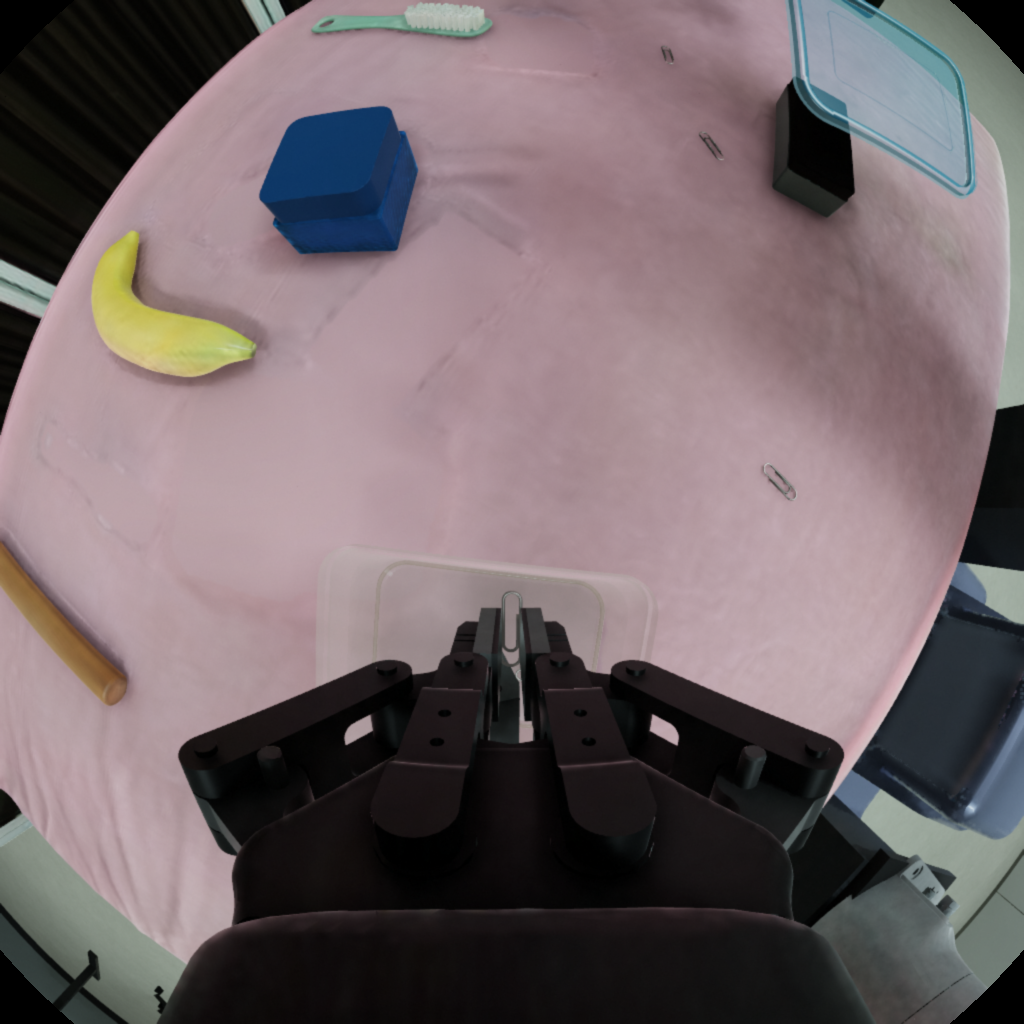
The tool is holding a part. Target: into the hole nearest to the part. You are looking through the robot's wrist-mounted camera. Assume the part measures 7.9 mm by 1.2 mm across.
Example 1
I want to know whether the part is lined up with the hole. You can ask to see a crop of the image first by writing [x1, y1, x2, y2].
[440, 570, 600, 730]
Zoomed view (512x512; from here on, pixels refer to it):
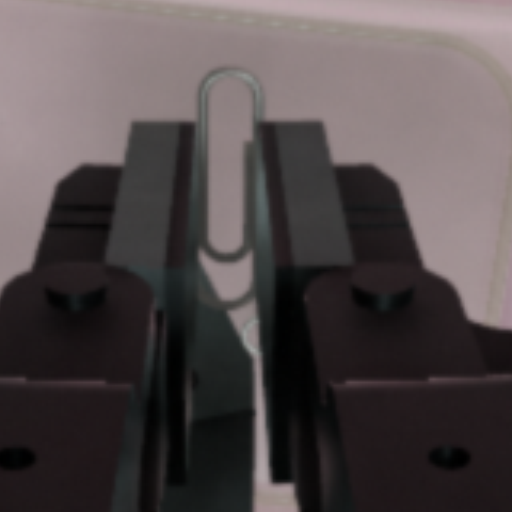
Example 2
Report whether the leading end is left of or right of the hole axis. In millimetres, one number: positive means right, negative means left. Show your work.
Leading end at [225, 309], hole at [135, 378]
Gap along the axis ≈ 8.4 mm
Pushed straight in, it lands at [224, 379]
Its miss has a component of 89.7 px right
Scale that way ≈ 9.0 px/mm
Offset = 89.7 / 9.0 = 10.0 mm
So: 10.0
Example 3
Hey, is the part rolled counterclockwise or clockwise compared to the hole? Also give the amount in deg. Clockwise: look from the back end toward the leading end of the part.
clockwise, 5 degrees
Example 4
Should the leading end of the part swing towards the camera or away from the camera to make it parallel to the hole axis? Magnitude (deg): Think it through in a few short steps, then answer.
Leading end at [225, 309]
20 mm back along its center line: [226, 142]
If it were straight, that would be at [226, 135]
The difference has a component of 5.7 px towards the camera
At about 2.22 px/mm, that's 5.7 / 2.22 = 2.6 mm
Its back end leans asin(2.6 / 20) = 7° that way, so its leading end points away from the camera
So: towards, 7 degrees
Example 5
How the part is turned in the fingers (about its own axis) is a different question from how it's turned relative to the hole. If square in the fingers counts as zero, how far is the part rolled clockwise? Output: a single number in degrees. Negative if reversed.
6
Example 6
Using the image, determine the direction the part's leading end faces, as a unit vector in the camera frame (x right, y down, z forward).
[0.00, 0.99, 0.15]
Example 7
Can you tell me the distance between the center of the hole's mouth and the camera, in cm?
16.9 cm
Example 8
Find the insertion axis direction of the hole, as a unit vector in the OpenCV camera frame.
[-0.01, 1.00, 0.02]
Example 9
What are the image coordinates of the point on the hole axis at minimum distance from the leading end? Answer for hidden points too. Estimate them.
[134, 309]
